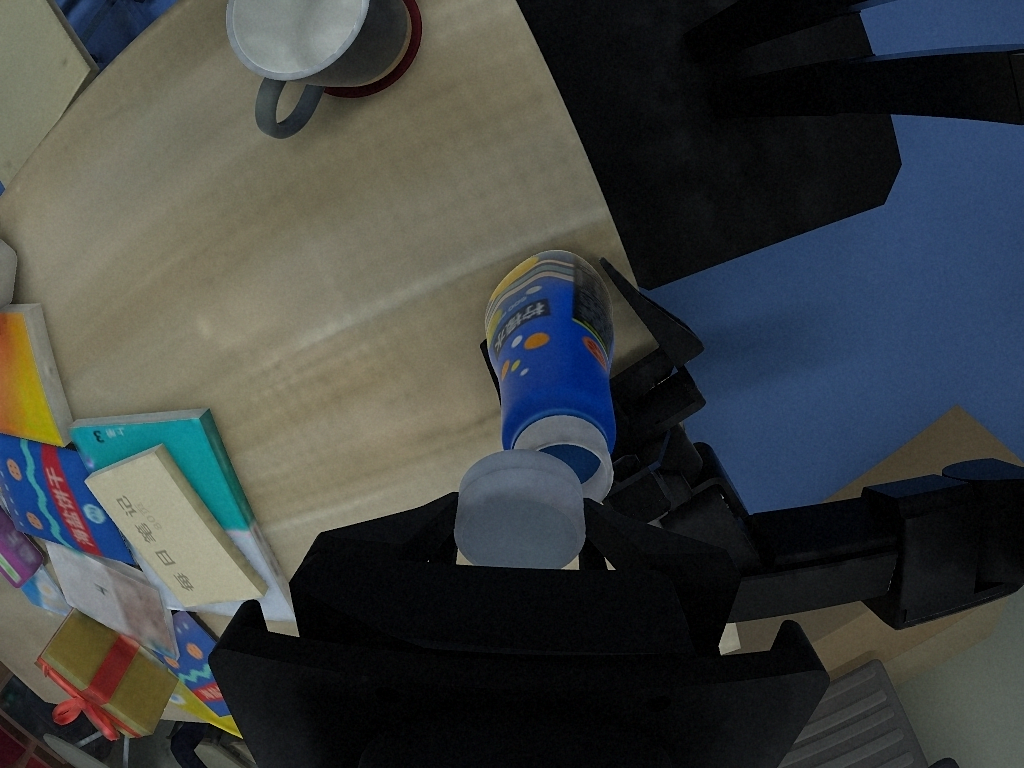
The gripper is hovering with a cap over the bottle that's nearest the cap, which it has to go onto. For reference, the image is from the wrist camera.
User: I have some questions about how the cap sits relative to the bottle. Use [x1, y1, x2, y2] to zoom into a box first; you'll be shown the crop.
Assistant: [360, 280, 700, 620]
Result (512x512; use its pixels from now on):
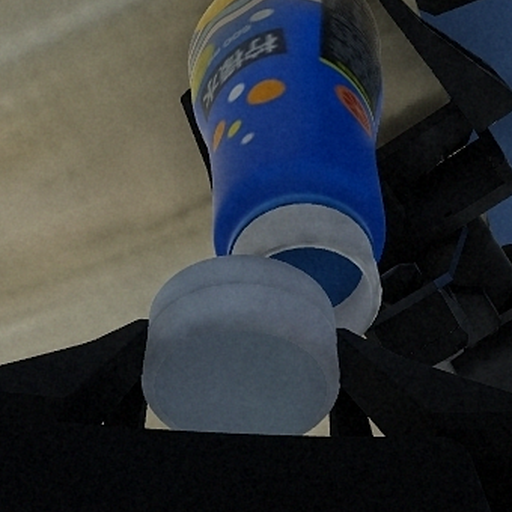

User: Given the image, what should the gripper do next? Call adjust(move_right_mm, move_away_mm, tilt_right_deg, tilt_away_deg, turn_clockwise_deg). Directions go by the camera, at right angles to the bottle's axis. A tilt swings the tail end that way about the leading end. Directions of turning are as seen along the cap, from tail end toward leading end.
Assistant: adjust(14.2, -1.3, 0, -5, 0)

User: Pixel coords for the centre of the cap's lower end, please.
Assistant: x=241, y=325

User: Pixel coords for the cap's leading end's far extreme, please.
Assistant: x=245, y=387

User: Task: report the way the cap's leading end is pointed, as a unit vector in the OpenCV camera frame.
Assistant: [0.03, -0.51, 0.86]

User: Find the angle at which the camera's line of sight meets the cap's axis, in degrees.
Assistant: 43°

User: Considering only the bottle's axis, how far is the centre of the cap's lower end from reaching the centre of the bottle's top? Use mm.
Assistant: 5.8 mm

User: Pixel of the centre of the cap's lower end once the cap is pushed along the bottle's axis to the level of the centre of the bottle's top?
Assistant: x=242, y=309

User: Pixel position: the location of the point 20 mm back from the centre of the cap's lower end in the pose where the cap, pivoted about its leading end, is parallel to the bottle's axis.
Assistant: x=239, y=386
